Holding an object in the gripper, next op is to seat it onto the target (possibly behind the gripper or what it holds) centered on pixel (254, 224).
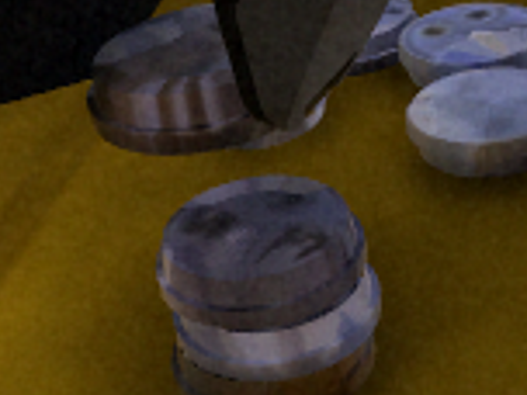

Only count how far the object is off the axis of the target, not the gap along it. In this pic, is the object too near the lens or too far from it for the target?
Too near
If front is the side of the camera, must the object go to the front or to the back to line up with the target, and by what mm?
To the back, 5.0 mm.
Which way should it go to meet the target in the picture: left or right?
Right
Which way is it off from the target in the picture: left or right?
Left
